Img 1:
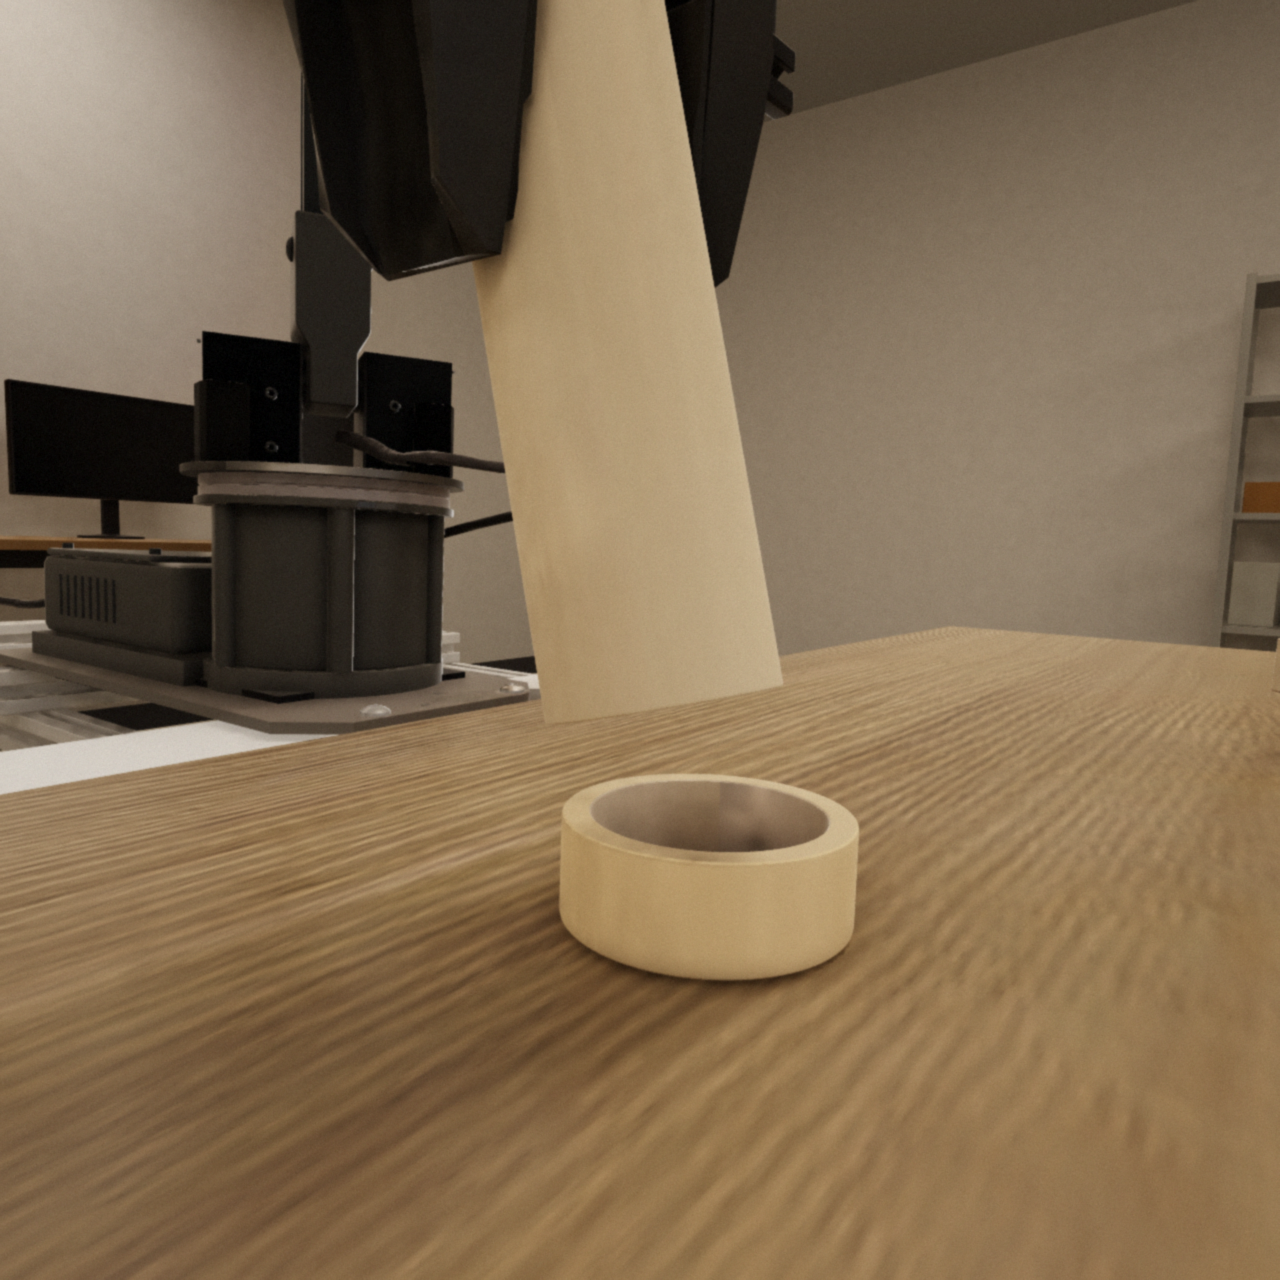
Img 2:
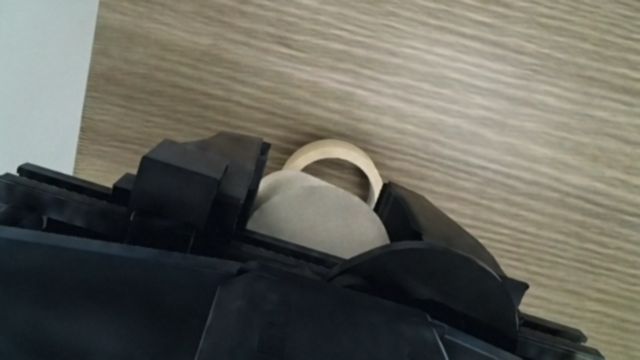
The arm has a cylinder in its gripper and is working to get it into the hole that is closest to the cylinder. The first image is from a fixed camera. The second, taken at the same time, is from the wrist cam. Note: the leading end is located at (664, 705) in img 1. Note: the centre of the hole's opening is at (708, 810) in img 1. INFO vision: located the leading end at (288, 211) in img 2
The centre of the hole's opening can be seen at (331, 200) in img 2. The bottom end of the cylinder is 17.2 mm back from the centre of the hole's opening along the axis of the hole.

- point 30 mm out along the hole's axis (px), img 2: (336, 229)
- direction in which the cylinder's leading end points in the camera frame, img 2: [-0.11, -0.05, 0.99]
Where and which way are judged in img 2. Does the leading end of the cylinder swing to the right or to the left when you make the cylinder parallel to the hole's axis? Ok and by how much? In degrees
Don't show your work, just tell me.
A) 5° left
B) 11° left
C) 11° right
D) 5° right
D
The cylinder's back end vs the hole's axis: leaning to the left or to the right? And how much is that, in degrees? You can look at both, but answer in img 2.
5° right
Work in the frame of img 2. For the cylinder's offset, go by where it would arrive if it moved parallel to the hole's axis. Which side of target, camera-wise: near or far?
Near.
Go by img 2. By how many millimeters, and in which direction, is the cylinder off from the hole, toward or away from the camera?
2.7 mm toward the camera
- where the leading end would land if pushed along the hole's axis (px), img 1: (659, 843)
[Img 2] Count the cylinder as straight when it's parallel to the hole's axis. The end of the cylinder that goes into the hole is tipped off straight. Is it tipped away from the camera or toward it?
away
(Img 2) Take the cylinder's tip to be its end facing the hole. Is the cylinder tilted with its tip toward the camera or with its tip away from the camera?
It's tilted 13° with its tip away from the camera.
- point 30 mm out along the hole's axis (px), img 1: (717, 595)
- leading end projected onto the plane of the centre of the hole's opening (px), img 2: (289, 196)
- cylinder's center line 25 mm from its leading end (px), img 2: (293, 220)
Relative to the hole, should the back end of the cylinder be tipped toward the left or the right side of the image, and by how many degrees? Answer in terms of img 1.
Toward the right side, 12 degrees
